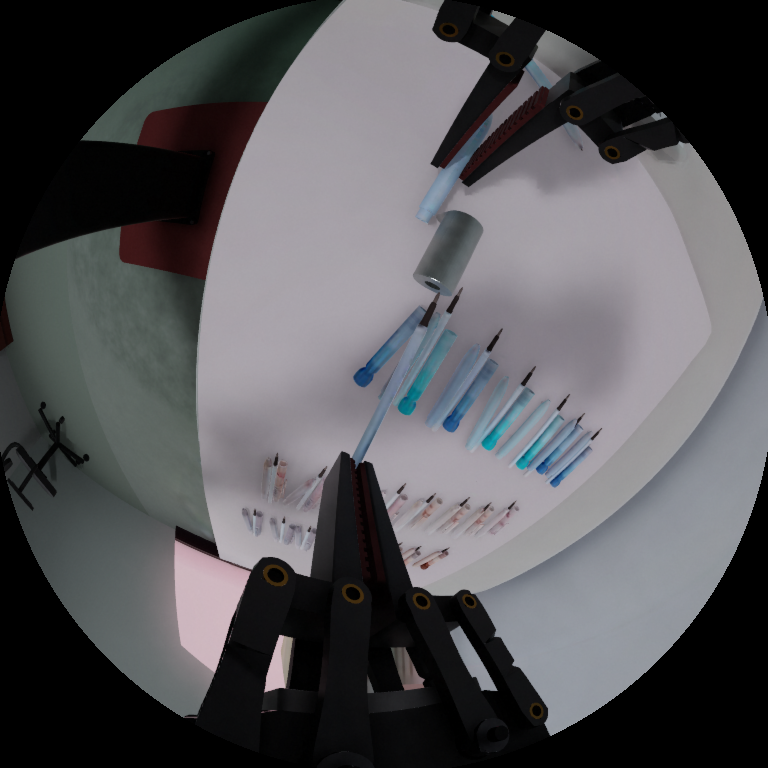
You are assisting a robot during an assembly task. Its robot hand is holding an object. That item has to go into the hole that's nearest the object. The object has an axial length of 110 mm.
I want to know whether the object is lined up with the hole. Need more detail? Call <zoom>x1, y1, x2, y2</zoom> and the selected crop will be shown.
<zoom>390, 250, 490, 350</zoom>
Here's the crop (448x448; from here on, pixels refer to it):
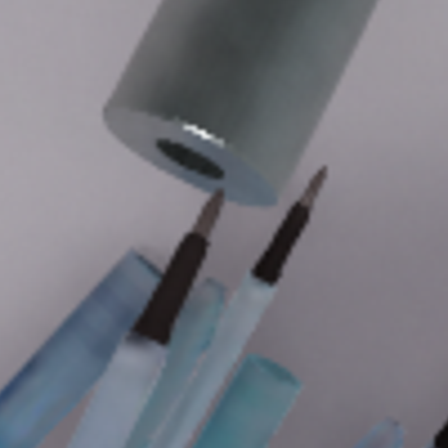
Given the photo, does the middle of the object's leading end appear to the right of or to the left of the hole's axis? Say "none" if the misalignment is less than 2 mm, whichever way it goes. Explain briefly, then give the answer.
Leading end at (222, 188), hole at (189, 159)
Gap along the axis ≈ 1.7 mm
Pushed straight in, it lands at (228, 176)
Its miss has a component of 42.1 px to the right
Scale that way ≈ 8.65 px/mm
Offset = 42.1 / 8.65 = 4.9 mm
=> right
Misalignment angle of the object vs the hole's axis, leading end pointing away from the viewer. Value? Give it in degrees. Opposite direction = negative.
8
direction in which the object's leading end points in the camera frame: [0.44, -0.90, 0.00]
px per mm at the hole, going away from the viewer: 2.2
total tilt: 9°
